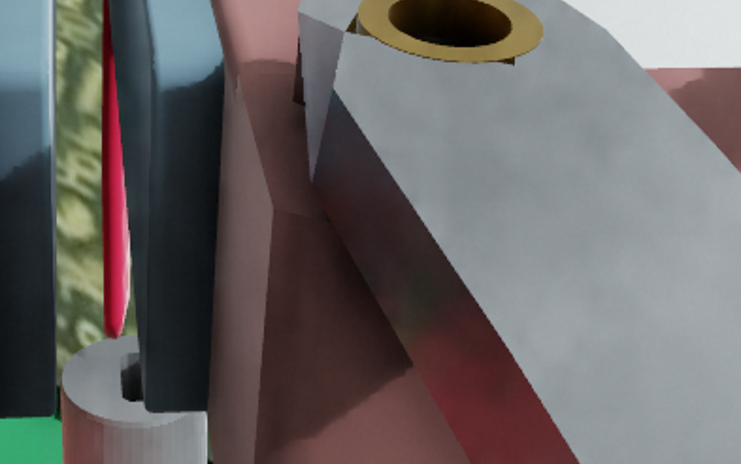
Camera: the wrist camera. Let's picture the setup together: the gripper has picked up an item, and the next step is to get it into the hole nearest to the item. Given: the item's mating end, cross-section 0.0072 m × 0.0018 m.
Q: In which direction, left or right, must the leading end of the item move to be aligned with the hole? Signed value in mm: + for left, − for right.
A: -1.7
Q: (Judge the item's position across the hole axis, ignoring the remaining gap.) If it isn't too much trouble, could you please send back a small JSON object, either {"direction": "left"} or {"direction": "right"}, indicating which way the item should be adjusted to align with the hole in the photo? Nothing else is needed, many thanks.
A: {"direction": "right"}
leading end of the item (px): (116, 322)
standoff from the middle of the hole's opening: 3.3 mm
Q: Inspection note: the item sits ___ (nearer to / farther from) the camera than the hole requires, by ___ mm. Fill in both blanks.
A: Farther from, 4.6 mm
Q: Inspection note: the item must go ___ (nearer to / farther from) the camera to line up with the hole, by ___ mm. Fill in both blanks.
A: Nearer to, 4.6 mm
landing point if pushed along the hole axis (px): (117, 350)
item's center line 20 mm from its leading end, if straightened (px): (114, 143)
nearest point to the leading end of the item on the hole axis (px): (134, 347)
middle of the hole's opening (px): (134, 376)
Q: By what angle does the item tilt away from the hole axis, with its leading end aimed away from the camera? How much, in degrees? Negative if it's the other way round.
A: 4
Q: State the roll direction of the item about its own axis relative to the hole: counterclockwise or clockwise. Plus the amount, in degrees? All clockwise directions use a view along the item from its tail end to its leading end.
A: clockwise, 12°
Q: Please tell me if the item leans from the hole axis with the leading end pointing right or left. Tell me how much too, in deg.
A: left, 1°
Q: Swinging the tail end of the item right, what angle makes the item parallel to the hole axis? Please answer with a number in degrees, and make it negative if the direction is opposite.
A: -1
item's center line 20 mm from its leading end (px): (117, 150)
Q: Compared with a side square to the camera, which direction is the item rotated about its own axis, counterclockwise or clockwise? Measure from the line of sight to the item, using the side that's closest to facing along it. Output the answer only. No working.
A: clockwise
